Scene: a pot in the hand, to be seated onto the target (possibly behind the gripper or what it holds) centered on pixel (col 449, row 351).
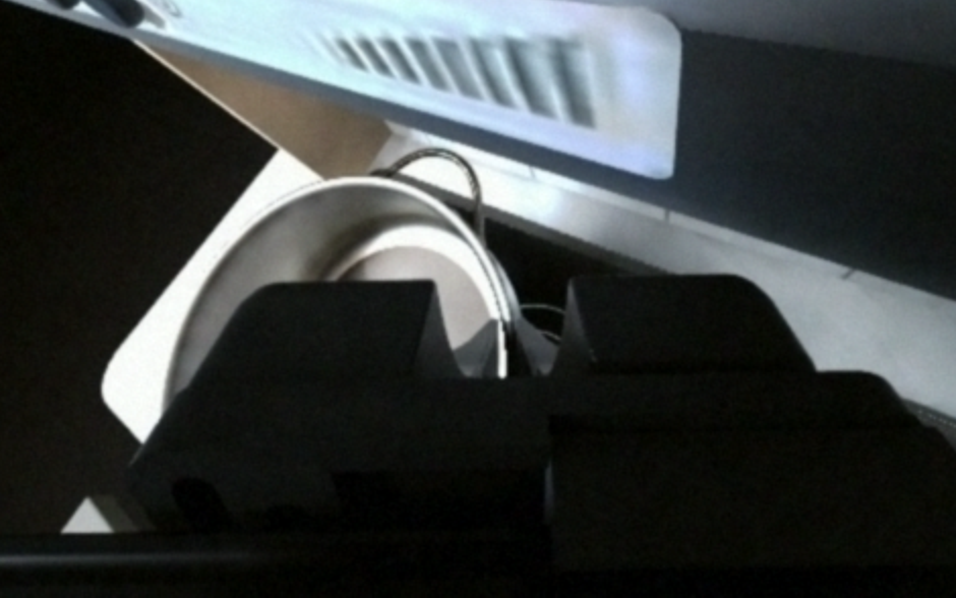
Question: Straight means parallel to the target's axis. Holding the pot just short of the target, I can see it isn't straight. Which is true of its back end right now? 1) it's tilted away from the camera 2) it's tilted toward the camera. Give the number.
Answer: 2
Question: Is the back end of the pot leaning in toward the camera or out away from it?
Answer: toward
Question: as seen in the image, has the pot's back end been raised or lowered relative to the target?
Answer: it's been lowered.
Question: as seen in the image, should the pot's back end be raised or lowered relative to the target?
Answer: it should be raised.
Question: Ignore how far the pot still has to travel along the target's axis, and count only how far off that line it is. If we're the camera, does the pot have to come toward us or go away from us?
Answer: away from us
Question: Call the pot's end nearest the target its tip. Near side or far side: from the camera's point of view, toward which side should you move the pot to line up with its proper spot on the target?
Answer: Far side
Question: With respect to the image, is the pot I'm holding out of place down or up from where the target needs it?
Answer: down
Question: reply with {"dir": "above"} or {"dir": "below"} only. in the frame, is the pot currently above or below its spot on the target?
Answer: {"dir": "below"}
